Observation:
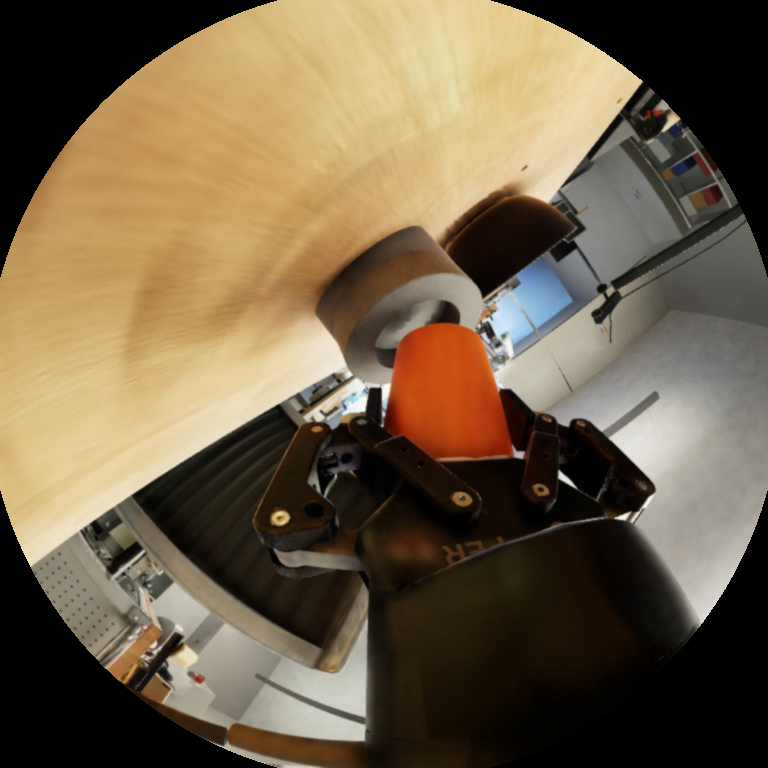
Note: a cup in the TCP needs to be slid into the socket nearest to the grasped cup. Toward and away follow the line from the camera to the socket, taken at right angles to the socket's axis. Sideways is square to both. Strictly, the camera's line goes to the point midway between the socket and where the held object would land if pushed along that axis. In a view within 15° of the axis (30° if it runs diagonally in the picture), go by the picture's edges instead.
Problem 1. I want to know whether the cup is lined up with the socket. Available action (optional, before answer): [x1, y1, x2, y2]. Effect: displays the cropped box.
[320, 230, 600, 510]
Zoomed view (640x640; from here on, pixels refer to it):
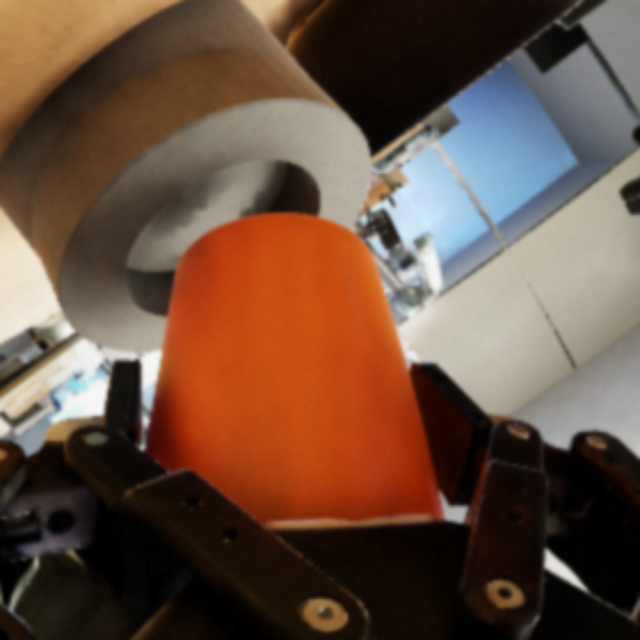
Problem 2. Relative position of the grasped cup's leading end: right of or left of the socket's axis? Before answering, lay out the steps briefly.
Leading end at [274, 266], socket at [227, 246]
Gap along the axis ≈ 14.4 mm
Pushed straight in, it lands at [251, 231]
Its miss has a component of 28.0 px right
Scale that way ≈ 3.34 px/mm
Offset = 28.0 / 3.34 = 8.4 mm
Final answer: right
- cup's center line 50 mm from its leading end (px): [284, 435]
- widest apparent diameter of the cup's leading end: 188 px
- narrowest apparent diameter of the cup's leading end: 101 px
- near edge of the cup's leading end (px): [246, 212]
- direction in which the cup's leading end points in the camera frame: [0.04, -0.91, 0.41]
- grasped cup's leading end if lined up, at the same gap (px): [250, 281]
